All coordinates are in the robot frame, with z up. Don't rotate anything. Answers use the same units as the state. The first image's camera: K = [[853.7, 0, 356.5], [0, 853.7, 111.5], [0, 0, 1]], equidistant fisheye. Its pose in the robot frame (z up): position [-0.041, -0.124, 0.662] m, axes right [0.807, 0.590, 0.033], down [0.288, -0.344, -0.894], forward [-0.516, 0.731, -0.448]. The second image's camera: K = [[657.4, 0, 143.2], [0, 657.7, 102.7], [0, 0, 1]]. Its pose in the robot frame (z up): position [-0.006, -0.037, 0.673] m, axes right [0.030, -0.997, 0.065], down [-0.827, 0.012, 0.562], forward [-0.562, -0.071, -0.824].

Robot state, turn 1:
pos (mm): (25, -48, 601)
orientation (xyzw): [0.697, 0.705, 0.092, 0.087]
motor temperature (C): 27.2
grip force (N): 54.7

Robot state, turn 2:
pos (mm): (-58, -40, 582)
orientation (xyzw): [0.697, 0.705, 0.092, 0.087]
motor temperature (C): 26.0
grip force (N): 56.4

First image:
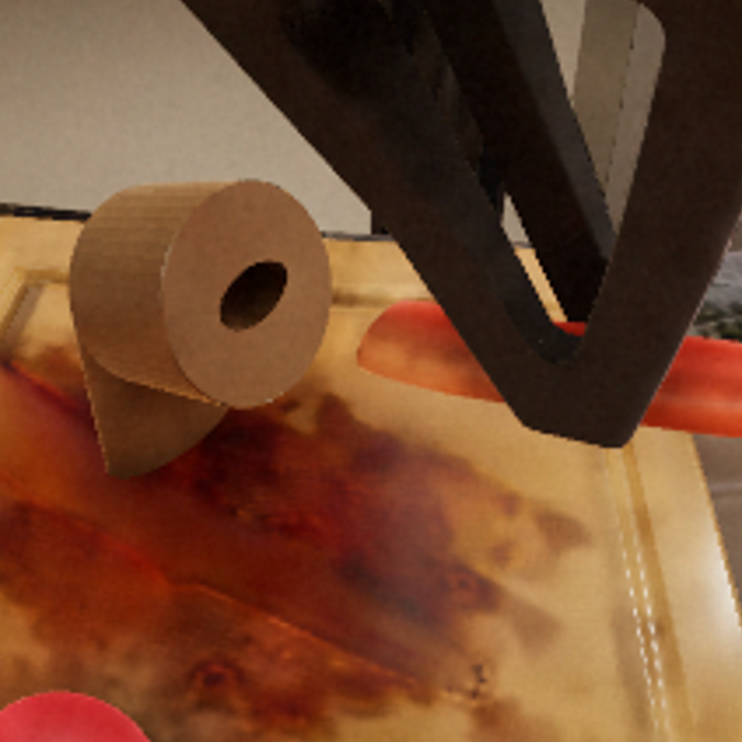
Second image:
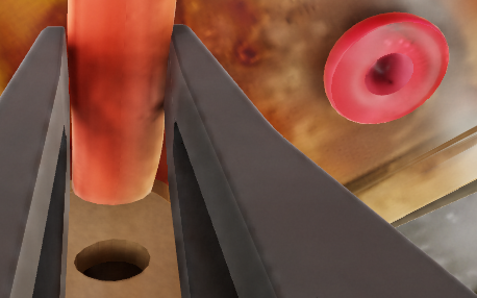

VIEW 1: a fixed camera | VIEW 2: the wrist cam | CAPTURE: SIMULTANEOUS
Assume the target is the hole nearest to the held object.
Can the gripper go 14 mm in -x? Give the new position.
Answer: (-72, -40, 582)

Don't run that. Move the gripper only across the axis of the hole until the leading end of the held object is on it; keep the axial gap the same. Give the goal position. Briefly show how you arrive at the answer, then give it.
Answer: Now at (-58, -40, 582)
Move by (-2, 0, 5)
x: -58 - 2 = -60
y: -40 + 0 = -40
z: 582 + 5 = 587
Answer: (-60, -40, 587)

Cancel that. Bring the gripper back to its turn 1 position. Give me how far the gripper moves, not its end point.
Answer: (83, -8, 19)
